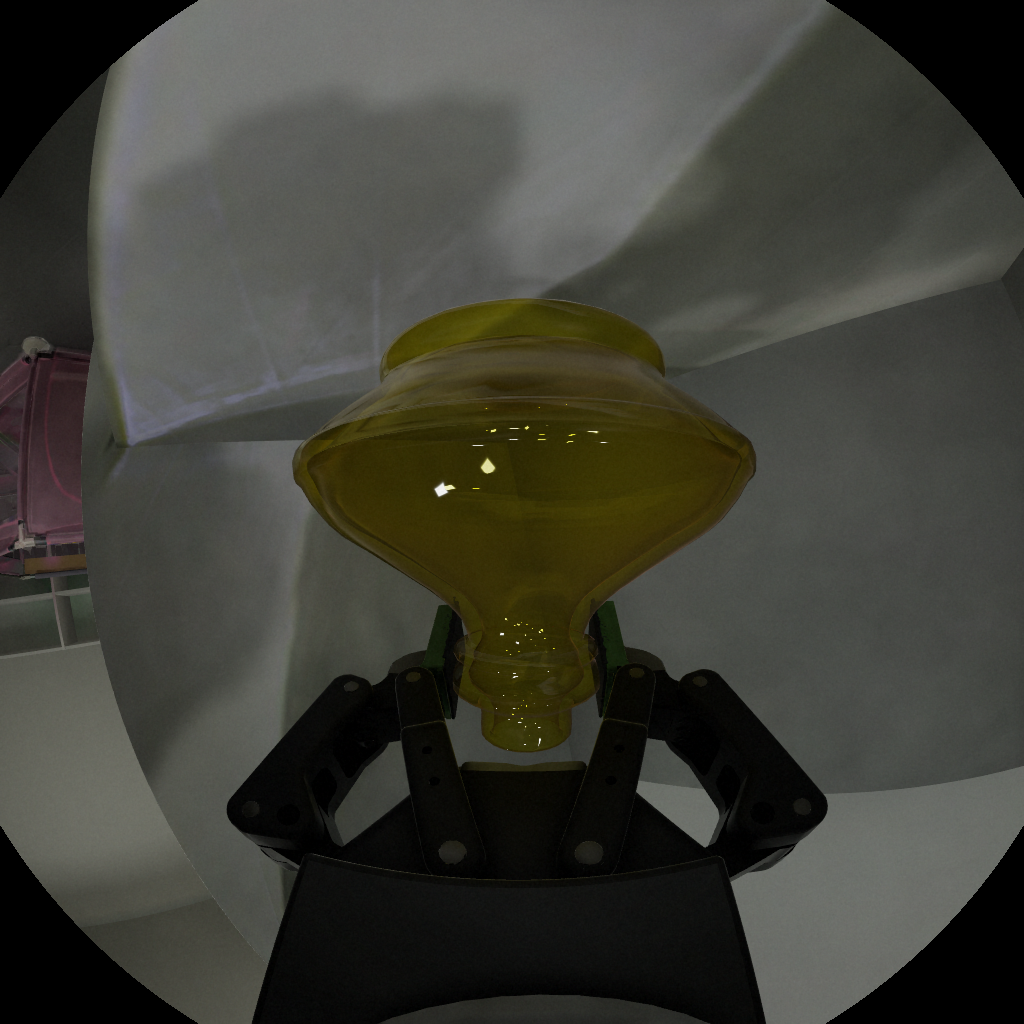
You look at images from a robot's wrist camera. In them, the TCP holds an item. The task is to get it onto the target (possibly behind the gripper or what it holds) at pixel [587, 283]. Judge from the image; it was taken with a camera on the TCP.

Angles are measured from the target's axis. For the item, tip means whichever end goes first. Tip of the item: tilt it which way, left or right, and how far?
11° to the left
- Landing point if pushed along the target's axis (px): (510, 319)
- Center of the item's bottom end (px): (522, 366)
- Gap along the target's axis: 20.2 mm
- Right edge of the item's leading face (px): (660, 359)
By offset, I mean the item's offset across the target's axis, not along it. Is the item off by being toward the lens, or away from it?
Away from the lens, 11.1 mm.
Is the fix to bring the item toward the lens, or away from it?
Toward the lens, 11.1 mm.
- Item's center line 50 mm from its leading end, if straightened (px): (554, 504)
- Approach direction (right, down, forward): [-0.21, -0.98, 0.06]
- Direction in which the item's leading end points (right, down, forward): [-0.01, -1.00, 0.04]
